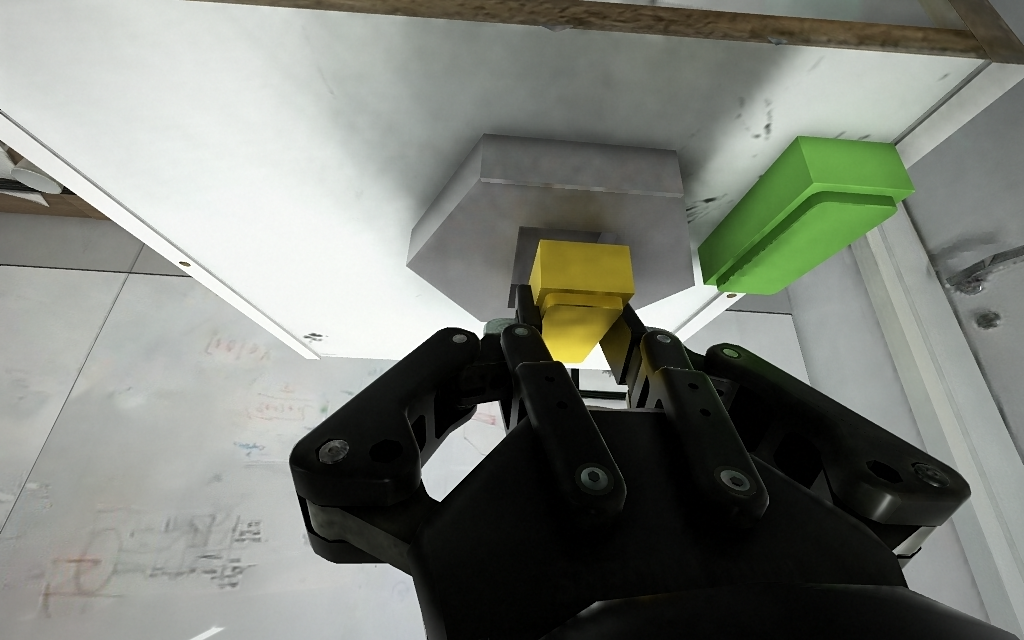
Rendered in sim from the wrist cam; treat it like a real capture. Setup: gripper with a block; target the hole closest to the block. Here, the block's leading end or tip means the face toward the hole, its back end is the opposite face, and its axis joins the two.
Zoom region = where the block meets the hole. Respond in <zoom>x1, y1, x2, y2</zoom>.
<zoom>460, 100, 700, 340</zoom>
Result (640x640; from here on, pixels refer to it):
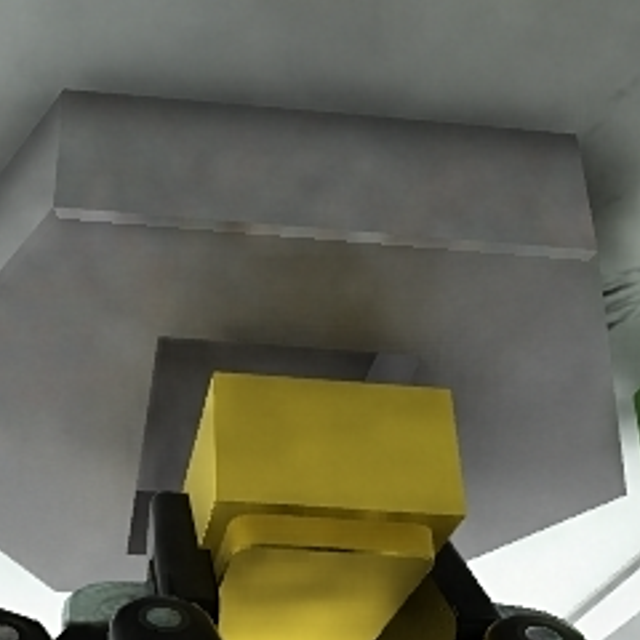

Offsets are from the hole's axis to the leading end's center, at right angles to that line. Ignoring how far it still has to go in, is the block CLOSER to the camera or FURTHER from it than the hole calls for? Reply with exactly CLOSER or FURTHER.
CLOSER

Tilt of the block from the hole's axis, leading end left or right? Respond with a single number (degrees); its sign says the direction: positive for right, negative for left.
-1

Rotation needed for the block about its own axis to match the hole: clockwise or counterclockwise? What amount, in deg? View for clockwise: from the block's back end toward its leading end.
counterclockwise, 1°

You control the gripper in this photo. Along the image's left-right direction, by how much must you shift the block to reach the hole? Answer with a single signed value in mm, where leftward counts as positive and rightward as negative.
+5.2 mm

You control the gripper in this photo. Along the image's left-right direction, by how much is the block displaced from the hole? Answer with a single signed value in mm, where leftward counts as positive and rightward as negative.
-5.2 mm

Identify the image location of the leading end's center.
(281,499)

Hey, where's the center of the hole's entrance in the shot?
(248,472)

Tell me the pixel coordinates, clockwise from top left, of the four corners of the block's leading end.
(213,371), (451,388), (328,588), (159,578)

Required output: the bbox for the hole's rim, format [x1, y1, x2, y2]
[126, 336, 422, 566]

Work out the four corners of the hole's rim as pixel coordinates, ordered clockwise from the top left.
(158,336), (422,355), (310,566), (126,554)

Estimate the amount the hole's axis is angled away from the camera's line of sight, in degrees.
60°

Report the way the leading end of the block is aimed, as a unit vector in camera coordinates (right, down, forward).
[0.02, -0.91, 0.42]

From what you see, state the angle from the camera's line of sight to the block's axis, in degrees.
61°

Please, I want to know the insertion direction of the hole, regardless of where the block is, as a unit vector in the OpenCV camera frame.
[0.03, -0.91, 0.40]

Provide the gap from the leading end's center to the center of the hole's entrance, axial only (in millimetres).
7.0 mm

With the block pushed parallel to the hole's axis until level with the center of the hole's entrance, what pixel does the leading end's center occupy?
(280,461)

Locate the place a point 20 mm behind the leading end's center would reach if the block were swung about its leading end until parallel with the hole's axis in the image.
(283,615)

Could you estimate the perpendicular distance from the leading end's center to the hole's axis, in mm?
6.1 mm
